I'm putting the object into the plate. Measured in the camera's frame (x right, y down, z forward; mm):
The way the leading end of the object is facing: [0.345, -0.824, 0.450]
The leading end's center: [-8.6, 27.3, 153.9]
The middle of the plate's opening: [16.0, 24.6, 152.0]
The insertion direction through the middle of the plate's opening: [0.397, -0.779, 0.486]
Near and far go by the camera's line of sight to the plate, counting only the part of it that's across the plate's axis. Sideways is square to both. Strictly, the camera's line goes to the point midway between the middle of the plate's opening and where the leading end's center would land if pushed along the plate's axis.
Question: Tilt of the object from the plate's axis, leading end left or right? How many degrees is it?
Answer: 4° left

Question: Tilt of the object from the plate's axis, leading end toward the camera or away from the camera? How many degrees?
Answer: 3° toward

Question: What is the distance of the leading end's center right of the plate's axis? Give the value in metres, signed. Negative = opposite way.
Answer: -0.021

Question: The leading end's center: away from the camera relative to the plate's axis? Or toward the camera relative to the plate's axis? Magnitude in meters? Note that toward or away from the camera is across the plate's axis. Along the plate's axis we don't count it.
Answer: 0.006 m away
